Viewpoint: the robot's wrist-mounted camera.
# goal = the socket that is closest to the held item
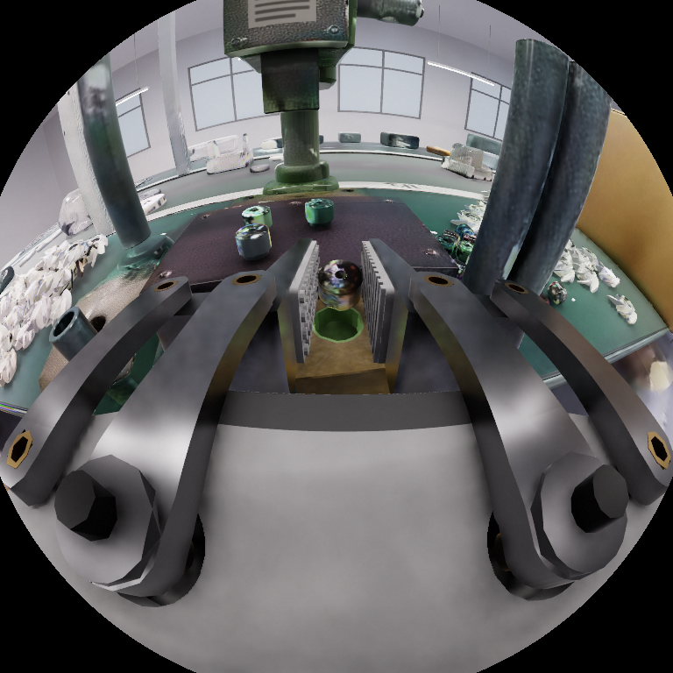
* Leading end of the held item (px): (340,299)
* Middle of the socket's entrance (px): (337,322)
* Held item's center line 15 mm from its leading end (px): (340,277)
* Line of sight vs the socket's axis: 43 deg
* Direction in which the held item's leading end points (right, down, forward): [0.00, 0.47, 0.88]
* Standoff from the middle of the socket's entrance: 4.2 mm
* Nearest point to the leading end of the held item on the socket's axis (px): (337,315)
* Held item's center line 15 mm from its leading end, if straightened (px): (340,272)
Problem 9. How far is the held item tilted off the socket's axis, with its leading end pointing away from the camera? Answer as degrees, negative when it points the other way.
12
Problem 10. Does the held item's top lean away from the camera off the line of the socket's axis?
No
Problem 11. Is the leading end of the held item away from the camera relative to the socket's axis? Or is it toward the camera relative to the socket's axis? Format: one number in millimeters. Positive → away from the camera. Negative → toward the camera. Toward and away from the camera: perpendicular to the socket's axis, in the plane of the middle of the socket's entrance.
10.5
